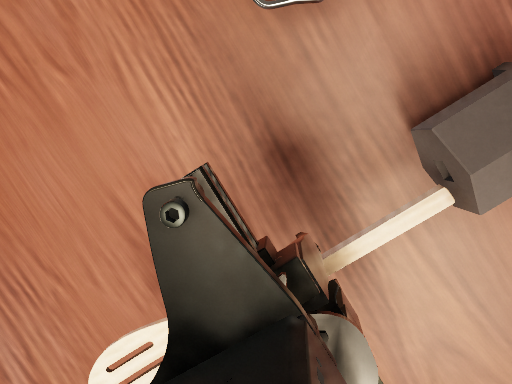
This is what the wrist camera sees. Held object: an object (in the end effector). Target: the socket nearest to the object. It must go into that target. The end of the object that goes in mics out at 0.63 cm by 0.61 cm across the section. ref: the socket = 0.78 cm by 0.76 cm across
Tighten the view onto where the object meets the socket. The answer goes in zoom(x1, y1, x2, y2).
zoom(370, 130, 510, 270)
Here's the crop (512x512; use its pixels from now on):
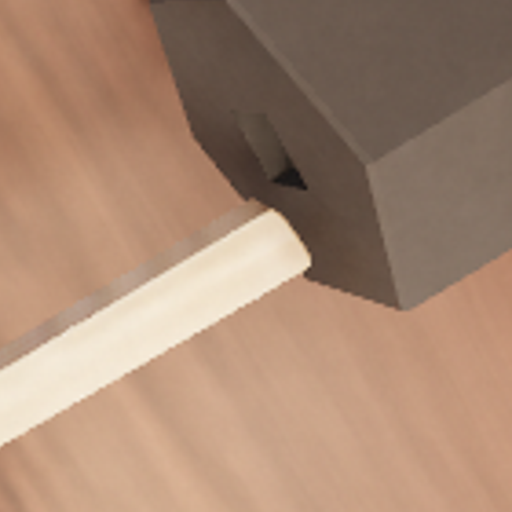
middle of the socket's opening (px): (268, 149)
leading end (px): (286, 228)
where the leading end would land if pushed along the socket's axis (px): (314, 211)
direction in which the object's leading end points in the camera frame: [0.83, -0.53, -0.15]
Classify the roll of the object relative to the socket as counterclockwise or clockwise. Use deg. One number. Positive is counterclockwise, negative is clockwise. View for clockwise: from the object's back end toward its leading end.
0.0
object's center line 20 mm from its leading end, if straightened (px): (90, 347)
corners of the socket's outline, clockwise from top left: (230, 110), (265, 114), (309, 190), (271, 182)
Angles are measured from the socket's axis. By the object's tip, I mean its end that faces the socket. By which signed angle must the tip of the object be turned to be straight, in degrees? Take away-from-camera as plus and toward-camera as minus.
+6.4°
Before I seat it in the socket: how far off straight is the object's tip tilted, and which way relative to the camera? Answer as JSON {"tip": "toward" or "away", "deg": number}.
{"tip": "toward", "deg": 6.4}
